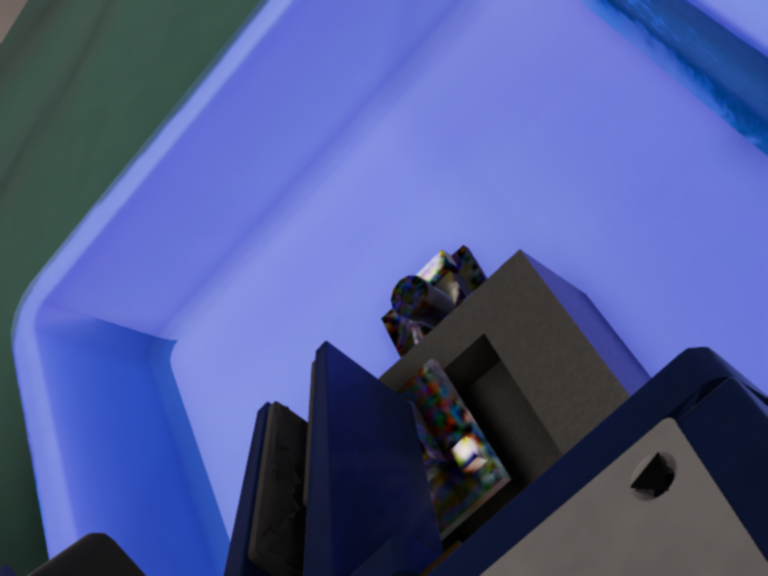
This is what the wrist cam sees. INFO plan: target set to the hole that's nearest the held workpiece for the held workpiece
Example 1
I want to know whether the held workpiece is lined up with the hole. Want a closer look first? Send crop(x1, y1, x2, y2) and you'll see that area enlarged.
crop(250, 136, 690, 576)
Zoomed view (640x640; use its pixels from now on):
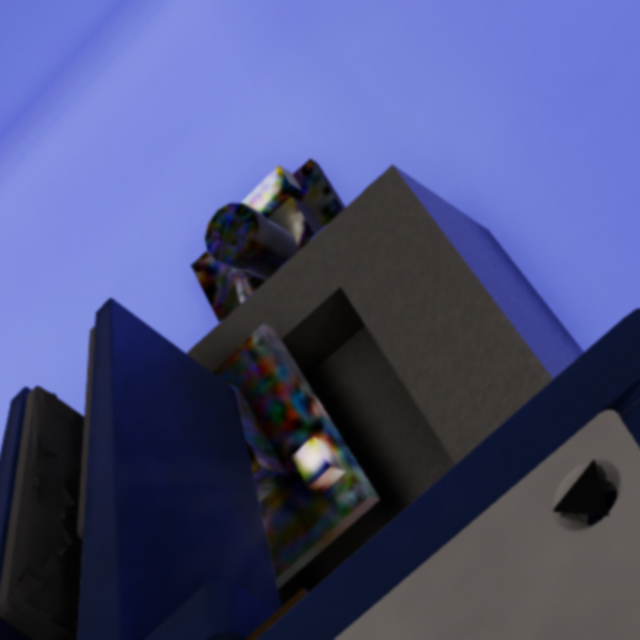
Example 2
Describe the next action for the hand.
Twist the held workpiece 2.4° clockwise, as seen from its tail end. Shift the held workpiece 6.9 mm toward the top of the picture and 9.9 mm toward the viewer. Then slide it straight in.
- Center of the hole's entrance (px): (307, 453)
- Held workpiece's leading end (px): (246, 480)
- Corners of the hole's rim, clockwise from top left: (177, 432), (340, 286), (465, 479), (273, 630)
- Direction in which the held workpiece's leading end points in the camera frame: [0.63, 0.33, 0.70]
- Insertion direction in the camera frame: [0.61, 0.30, 0.73]
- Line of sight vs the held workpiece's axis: 38.5°
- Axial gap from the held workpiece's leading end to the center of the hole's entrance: 1.4 mm
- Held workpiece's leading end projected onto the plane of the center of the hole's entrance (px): (250, 481)
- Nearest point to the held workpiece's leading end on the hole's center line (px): (303, 452)
